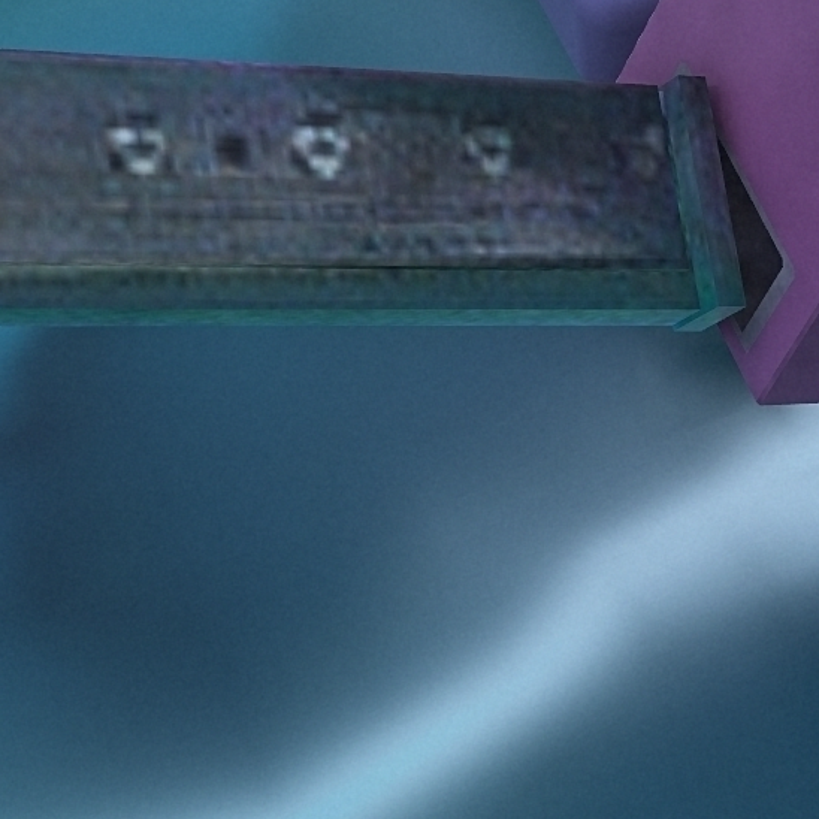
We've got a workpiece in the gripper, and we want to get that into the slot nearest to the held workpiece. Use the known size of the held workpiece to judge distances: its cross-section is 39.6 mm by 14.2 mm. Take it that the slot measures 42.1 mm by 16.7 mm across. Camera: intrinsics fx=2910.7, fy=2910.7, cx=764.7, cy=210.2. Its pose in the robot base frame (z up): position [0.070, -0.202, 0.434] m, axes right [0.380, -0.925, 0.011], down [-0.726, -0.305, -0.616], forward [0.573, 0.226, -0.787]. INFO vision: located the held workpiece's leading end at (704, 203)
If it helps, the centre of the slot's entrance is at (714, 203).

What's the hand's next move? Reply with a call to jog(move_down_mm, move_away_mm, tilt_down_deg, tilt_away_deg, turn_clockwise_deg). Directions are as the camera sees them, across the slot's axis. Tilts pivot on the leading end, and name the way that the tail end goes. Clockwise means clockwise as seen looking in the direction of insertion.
jog(0.1, 0.2, 1, 1, -24)
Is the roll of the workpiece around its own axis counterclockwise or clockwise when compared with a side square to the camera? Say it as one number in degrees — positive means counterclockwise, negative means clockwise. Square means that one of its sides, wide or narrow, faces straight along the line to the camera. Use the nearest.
20
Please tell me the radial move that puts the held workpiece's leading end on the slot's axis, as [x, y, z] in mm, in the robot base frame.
[0.0, 0.1, -0.2]
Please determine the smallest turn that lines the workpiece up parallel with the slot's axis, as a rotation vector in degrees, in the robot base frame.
[-1, -1, 0]
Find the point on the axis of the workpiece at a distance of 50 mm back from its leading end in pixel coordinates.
(437, 195)
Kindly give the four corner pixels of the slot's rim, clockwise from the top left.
(687, 77), (785, 263), (742, 333), (648, 147)
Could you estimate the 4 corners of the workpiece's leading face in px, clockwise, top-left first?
(662, 105), (707, 75), (748, 305), (701, 331)
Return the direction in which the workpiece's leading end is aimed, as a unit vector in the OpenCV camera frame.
[0.81, 0.02, 0.58]
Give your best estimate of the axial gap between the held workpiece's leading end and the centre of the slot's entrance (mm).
2.1 mm
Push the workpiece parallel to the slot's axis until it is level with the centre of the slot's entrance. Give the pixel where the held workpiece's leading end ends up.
(715, 203)
